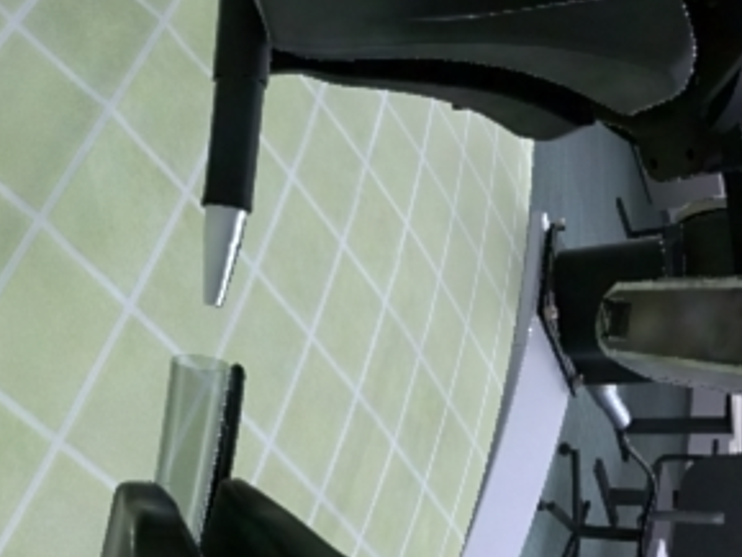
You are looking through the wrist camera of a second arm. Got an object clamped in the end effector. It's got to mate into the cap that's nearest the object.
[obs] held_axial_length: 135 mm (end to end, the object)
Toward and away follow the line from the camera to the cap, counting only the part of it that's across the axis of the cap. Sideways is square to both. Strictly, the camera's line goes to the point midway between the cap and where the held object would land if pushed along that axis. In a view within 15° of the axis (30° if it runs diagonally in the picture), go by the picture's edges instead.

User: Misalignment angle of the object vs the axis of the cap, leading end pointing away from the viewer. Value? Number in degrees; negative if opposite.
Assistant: -11
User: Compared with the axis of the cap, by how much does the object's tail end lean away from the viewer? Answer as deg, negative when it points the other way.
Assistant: 11
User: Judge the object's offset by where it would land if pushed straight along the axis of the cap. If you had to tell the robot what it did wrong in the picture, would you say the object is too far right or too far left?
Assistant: I'd say it's too far right.
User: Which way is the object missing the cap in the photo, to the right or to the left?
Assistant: It's missing it to the right.
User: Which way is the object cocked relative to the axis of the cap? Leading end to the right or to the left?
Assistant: left
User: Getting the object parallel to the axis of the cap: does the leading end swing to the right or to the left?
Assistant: right
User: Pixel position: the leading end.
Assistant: (212, 306)
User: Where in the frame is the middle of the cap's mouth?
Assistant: (200, 362)
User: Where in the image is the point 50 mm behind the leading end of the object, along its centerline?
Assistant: (245, 10)
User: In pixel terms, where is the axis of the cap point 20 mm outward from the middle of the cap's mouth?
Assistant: (215, 236)
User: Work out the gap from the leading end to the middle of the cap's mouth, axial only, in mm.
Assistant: 8.9 mm
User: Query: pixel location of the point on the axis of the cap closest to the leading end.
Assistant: (207, 306)
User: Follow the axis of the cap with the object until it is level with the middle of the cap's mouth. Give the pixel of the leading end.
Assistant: (205, 360)
